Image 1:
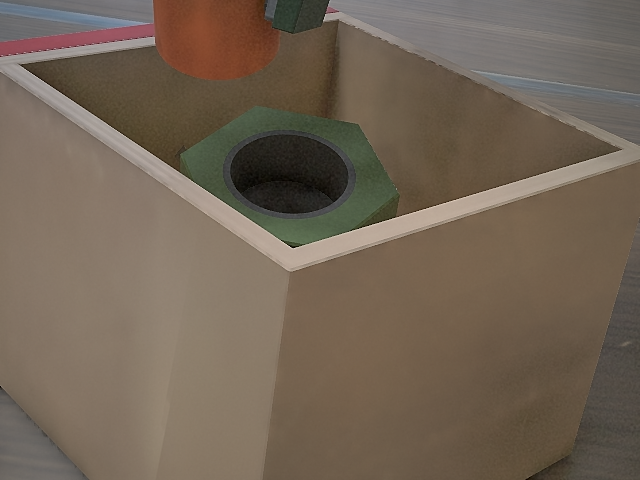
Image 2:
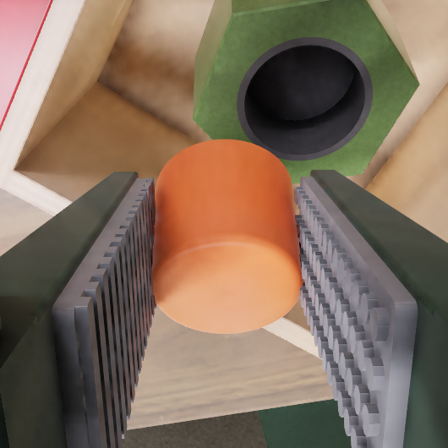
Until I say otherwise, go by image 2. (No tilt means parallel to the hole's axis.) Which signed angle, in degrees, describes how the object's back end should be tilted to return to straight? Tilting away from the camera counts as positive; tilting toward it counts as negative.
-4°

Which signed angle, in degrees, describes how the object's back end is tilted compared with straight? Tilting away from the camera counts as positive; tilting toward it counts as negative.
+4°

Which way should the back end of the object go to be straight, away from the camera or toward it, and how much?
Toward the camera, 4 degrees.

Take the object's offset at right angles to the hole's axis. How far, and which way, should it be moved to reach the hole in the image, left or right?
19.0 mm right

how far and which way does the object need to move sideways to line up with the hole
19.0 mm right
